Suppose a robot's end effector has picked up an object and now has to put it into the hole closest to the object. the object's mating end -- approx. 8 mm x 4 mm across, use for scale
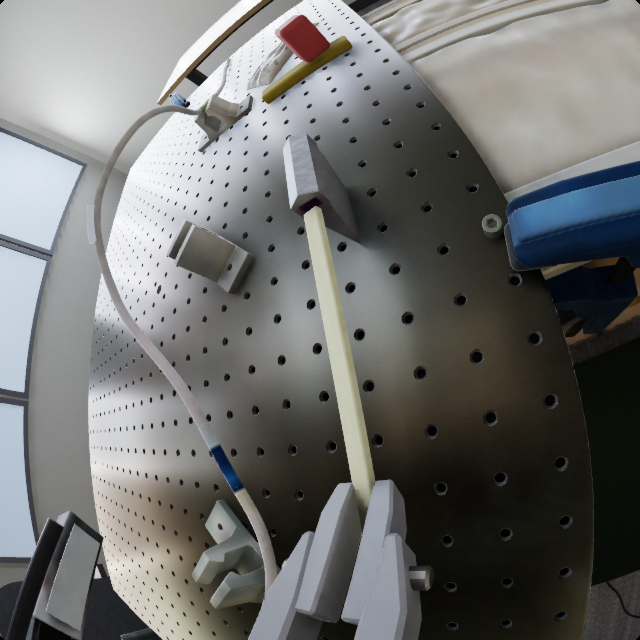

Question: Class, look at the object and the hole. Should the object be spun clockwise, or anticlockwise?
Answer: clockwise
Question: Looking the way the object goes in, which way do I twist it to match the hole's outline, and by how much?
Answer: Clockwise, 9°
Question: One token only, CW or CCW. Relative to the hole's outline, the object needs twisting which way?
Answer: CW
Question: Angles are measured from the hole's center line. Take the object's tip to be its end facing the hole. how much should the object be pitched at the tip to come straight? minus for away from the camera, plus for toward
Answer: -5°
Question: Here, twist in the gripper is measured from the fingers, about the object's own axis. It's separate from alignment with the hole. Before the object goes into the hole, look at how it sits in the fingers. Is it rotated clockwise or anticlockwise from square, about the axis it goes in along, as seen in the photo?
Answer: It's rotated anticlockwise from square.
